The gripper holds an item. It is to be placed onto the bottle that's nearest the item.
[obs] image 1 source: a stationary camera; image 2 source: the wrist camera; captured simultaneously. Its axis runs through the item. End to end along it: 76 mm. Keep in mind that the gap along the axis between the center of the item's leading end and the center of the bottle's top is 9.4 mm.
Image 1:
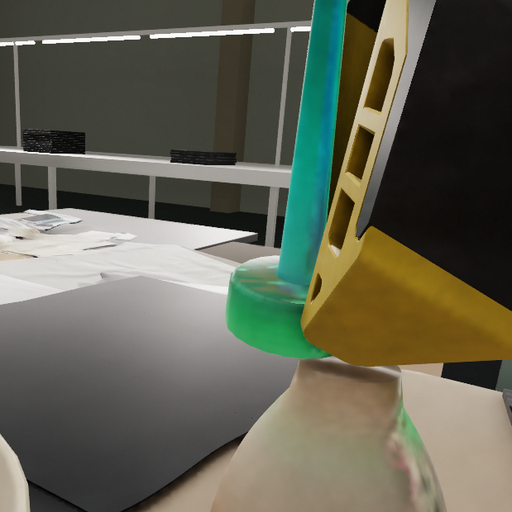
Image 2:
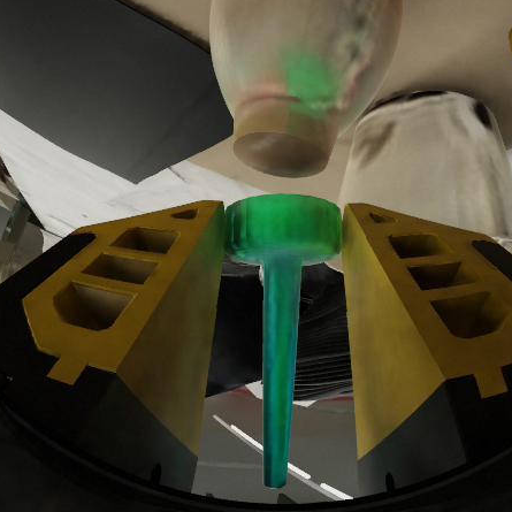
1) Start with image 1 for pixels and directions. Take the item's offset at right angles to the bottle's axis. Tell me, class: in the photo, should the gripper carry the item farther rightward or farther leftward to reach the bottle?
It should carry it farther rightward.
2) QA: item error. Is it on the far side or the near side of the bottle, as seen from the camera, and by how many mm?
Near side, 5.6 mm
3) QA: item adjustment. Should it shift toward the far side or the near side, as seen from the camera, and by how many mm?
Far side, 5.6 mm
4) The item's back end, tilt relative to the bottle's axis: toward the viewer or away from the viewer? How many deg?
toward, 9°
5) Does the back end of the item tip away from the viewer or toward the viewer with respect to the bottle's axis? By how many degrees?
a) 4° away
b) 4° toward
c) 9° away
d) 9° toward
d
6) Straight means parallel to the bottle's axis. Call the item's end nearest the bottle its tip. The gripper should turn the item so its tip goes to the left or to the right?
So the tip goes to the right.
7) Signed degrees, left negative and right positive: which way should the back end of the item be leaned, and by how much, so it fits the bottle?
-2°
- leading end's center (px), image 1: (291, 326)
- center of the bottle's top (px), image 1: (349, 363)
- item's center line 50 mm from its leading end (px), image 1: (325, 101)
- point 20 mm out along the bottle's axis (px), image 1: (360, 284)
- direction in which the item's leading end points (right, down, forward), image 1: [-0.06, 0.89, 0.45]
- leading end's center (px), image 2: (282, 213)
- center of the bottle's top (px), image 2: (279, 157)
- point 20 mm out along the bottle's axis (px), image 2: (264, 233)
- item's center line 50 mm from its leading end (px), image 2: (283, 397)
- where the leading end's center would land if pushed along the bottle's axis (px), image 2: (288, 183)
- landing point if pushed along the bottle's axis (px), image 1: (287, 363)
